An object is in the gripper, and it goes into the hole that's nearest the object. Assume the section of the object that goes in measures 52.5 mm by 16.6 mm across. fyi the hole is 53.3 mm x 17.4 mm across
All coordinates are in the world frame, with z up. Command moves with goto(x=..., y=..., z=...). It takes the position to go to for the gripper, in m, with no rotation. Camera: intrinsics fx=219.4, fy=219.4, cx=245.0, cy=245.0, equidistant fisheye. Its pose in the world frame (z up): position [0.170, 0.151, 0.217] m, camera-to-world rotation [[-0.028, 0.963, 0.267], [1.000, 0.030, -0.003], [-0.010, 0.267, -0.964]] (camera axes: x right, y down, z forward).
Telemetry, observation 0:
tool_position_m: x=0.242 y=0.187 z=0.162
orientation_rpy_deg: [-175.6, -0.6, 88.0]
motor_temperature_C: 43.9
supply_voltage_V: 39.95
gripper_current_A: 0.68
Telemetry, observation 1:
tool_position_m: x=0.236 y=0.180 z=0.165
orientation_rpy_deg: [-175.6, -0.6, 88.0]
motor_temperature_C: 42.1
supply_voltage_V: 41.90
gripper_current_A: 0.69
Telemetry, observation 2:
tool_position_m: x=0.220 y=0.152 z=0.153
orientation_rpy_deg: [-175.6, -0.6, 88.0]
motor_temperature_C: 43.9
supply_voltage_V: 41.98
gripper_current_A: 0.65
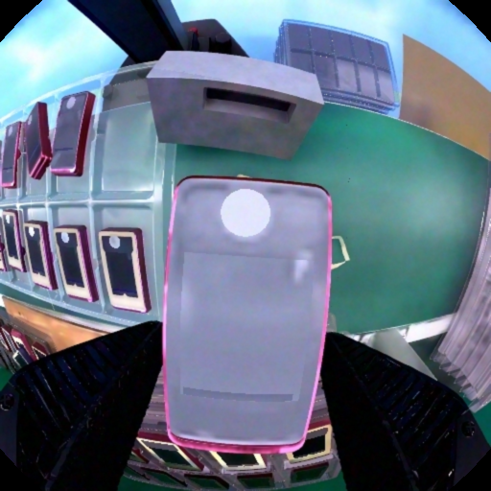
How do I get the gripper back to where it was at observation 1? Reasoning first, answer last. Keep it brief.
Now at x=0.220 y=0.152 z=0.153
Move by x=0.016 y=0.028 z=0.012
x: 0.220 + 0.016 = 0.236
y: 0.152 + 0.028 = 0.180
z: 0.153 + 0.012 = 0.165
=> goto(x=0.236, y=0.180, z=0.165)

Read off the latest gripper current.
0.65 A
